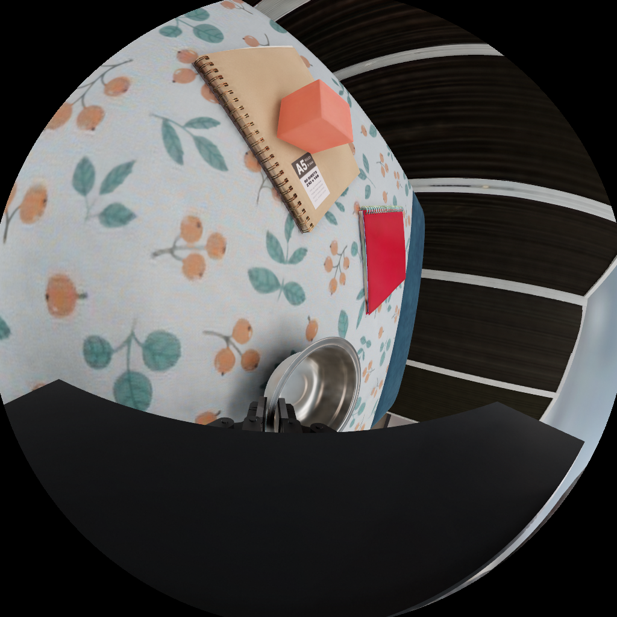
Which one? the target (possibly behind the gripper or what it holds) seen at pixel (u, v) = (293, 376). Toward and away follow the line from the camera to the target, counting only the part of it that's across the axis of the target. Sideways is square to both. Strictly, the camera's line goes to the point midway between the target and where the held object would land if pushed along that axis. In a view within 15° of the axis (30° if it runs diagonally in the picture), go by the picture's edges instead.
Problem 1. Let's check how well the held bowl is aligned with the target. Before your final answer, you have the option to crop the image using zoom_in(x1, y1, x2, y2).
zoom_in(140, 200, 420, 480)
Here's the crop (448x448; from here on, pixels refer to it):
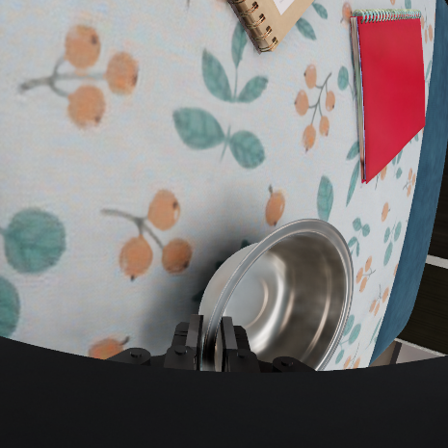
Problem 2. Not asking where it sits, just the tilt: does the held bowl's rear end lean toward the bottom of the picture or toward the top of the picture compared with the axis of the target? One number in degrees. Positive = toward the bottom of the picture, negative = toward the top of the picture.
-1
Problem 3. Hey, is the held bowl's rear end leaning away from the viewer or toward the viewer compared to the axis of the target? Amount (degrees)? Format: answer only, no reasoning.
7° toward
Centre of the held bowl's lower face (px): (244, 302)
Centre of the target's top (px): (245, 282)
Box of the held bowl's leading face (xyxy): [201, 252, 279, 348]
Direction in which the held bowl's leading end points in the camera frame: [-0.71, -0.08, 0.70]
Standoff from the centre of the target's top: 6 mm
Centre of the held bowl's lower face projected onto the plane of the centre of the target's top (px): (237, 298)
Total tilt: 7°
